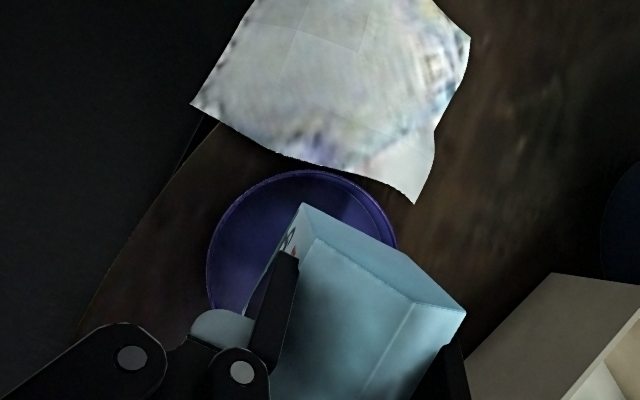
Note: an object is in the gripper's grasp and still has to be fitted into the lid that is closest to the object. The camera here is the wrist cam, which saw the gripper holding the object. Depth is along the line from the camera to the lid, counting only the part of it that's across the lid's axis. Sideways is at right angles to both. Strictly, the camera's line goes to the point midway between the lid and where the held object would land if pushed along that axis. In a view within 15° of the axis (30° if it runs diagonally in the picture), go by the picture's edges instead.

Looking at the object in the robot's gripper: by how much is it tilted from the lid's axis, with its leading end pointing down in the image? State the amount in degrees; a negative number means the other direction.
-15.6
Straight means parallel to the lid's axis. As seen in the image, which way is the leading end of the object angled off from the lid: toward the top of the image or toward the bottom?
top
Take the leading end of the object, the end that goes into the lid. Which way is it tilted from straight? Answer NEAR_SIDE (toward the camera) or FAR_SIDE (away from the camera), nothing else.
FAR_SIDE
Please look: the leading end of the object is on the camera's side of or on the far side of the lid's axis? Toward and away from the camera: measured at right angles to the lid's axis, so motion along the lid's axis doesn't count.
camera's side
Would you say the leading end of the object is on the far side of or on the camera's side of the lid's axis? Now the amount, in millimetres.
camera's side, 2.2 mm
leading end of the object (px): (325, 283)
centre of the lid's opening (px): (311, 270)
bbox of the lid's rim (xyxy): [210, 173, 397, 370]
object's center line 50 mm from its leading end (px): (341, 342)
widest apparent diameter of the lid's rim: 199 px
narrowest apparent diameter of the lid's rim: 184 px
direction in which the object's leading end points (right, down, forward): [-0.08, -0.15, 0.99]
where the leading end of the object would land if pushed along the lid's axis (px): (304, 274)
